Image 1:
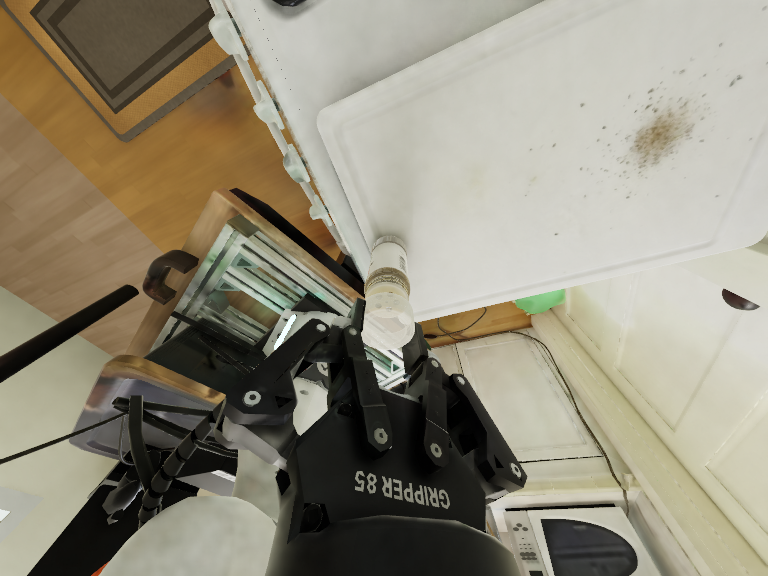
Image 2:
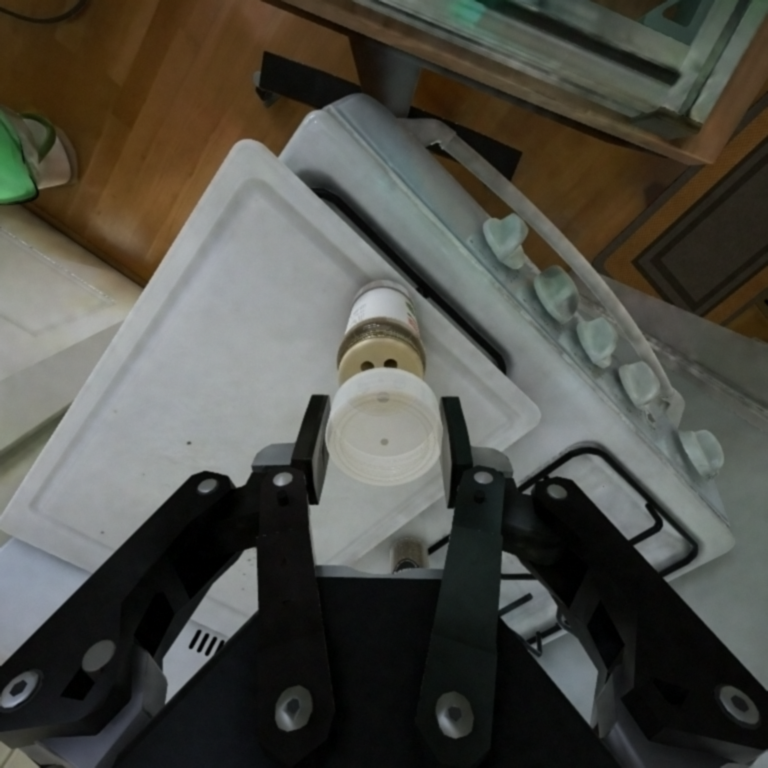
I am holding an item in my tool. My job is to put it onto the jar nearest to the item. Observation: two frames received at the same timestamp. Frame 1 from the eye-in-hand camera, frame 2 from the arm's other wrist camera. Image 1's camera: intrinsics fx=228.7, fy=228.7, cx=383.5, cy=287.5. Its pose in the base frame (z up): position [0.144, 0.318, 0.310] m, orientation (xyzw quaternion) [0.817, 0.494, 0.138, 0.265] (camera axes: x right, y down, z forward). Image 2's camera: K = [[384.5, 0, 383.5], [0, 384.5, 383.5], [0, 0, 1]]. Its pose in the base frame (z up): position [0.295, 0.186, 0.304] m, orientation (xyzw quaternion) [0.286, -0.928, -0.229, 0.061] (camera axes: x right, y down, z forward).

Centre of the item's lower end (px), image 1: (385, 314)
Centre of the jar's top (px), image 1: (386, 302)
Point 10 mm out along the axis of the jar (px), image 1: (386, 309)
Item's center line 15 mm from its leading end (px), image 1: (385, 327)
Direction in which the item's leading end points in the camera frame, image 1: [0.03, -0.56, 0.83]
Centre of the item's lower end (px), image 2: (385, 415)
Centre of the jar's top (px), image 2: (380, 380)
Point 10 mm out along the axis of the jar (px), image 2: (380, 391)
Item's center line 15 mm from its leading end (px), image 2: (384, 437)
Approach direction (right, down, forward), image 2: [0.02, -0.46, 0.89]
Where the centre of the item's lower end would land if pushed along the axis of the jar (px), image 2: (385, 389)
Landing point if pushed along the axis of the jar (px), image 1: (386, 297)
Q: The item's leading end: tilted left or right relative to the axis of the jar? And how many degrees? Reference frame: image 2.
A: Right, 0.1 degrees
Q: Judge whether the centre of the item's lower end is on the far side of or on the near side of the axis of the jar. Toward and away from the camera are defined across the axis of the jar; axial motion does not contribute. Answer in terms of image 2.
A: Far side
